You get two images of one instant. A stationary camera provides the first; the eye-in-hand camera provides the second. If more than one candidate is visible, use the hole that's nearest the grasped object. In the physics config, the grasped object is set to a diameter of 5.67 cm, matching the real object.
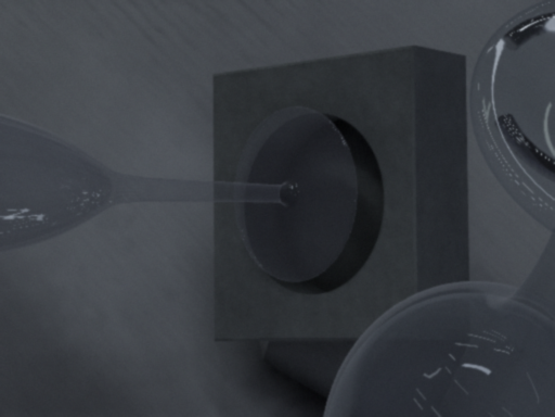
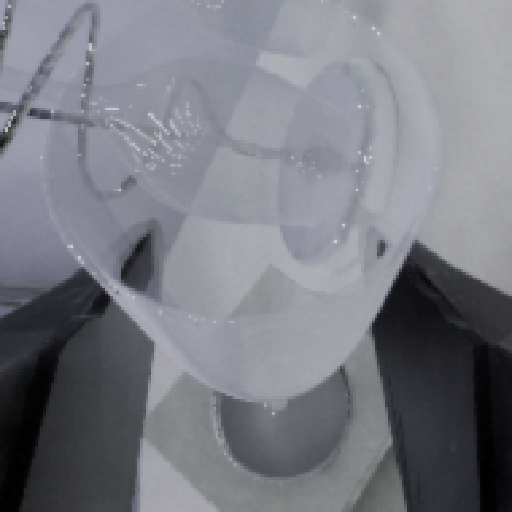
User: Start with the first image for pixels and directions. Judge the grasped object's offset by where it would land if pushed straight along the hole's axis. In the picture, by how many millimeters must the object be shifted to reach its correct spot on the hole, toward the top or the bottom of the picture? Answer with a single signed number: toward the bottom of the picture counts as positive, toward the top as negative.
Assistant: +3 mm
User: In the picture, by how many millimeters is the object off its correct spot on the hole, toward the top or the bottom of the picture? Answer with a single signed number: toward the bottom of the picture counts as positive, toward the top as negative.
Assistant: -3 mm
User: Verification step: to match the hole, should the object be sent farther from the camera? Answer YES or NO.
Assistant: NO
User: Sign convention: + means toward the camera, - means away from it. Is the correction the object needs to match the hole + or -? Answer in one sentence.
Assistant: The correction is +.
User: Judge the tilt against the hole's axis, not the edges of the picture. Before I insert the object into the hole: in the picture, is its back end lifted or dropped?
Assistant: Dropped
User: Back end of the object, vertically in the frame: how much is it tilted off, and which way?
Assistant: 2°, down
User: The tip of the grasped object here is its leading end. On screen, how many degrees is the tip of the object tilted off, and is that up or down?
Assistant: 2°, up
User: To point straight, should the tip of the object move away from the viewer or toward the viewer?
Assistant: away
